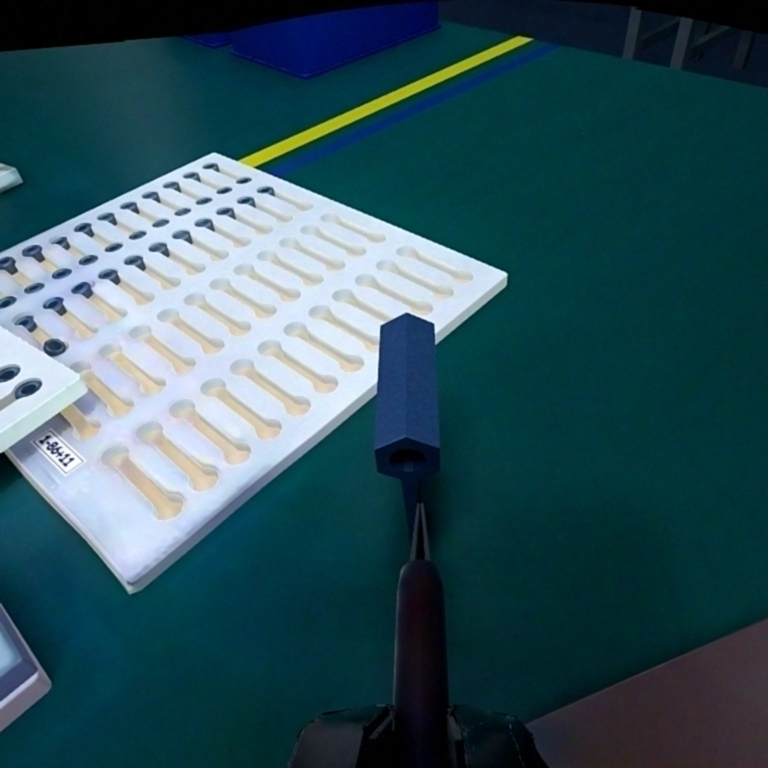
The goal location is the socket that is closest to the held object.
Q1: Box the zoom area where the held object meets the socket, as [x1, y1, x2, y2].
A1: [300, 430, 520, 650]
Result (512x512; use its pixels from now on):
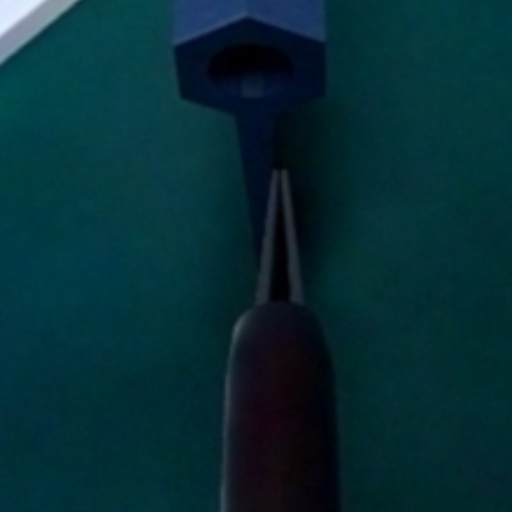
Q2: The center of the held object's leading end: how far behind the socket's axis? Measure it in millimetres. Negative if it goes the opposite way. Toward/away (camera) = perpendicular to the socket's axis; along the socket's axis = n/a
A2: -0.6
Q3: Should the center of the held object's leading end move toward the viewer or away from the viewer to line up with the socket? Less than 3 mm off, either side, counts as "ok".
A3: ok
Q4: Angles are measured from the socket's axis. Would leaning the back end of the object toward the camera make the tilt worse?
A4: Yes
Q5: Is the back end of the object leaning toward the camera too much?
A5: Yes
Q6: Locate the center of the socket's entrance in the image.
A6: (250, 71)
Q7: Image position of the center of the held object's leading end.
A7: (280, 173)
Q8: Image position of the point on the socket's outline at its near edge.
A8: (250, 44)
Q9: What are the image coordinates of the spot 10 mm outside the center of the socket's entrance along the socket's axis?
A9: (250, 150)
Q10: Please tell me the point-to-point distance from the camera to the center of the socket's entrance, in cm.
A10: 15.4 cm
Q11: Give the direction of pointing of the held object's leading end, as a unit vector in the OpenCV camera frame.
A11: [0.05, -0.43, 0.90]
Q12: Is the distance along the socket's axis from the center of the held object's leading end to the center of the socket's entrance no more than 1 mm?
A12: no
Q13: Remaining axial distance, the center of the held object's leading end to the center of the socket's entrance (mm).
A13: 13.2 mm
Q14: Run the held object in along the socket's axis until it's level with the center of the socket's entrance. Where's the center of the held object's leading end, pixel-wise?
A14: (278, 67)
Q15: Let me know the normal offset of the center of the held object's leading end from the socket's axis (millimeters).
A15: 3.0 mm
